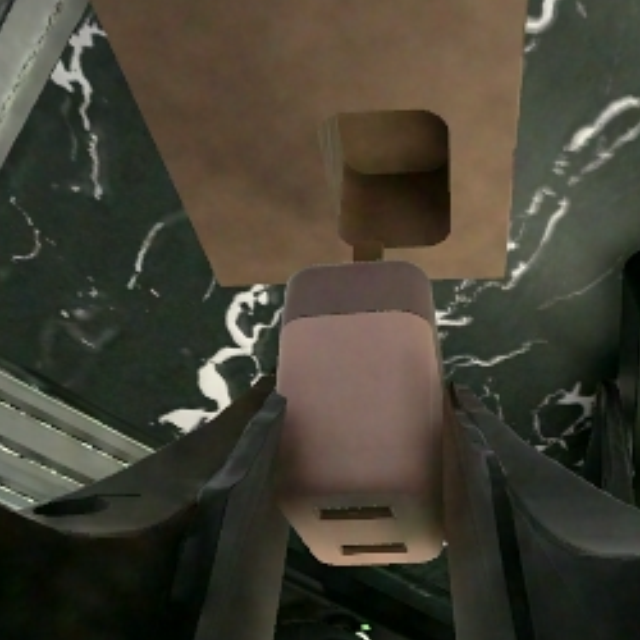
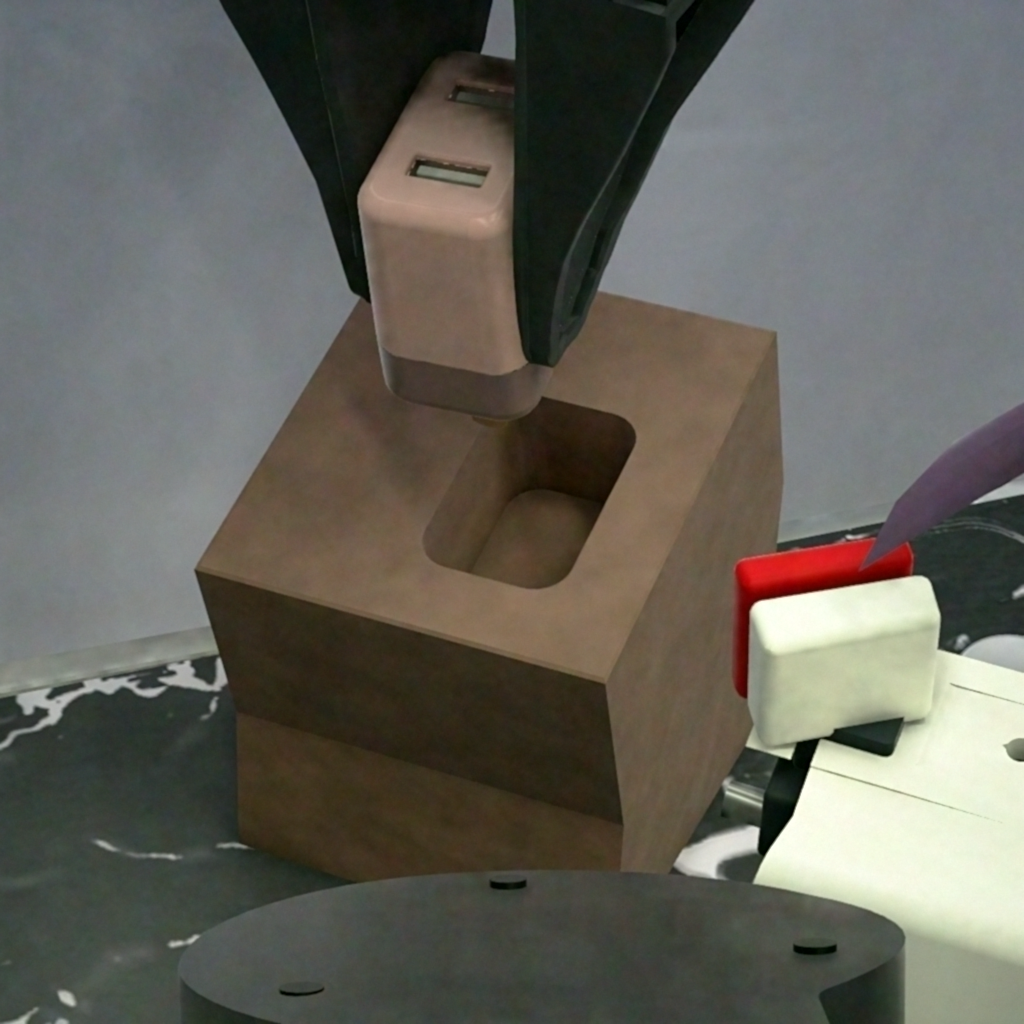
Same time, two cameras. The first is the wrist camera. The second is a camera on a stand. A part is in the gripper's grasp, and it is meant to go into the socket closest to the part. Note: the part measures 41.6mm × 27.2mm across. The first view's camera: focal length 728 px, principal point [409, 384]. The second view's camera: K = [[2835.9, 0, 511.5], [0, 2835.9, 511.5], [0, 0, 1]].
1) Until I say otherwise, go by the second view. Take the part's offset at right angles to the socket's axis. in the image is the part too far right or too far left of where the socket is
too far left

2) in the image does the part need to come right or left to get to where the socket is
right

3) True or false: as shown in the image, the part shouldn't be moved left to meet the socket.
True

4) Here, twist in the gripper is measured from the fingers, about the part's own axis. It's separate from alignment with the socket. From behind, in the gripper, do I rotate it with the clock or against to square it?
with

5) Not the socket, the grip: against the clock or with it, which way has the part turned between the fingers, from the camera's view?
against

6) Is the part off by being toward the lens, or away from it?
Away from the lens, 1.8 mm.

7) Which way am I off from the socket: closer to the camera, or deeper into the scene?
Deeper into the scene.

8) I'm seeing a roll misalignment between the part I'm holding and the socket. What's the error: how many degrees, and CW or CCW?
3.5° CCW
